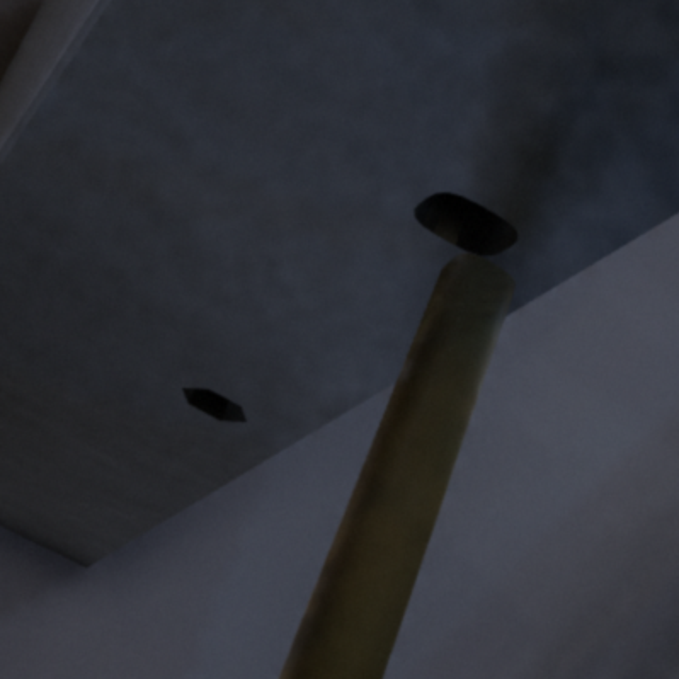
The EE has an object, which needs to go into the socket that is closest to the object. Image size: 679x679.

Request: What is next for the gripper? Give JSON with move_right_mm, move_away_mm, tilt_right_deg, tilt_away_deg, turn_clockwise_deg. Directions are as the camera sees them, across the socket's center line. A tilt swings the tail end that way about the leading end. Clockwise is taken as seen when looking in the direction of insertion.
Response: {"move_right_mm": -1.8, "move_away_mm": -2.3, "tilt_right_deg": -1, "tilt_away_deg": 12, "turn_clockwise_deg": 0}
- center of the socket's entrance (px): [465, 224]
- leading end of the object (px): [477, 280]
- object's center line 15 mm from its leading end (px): [400, 489]
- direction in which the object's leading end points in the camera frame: [0.31, -0.76, 0.58]
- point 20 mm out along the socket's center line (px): [338, 537]
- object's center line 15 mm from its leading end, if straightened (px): [385, 510]
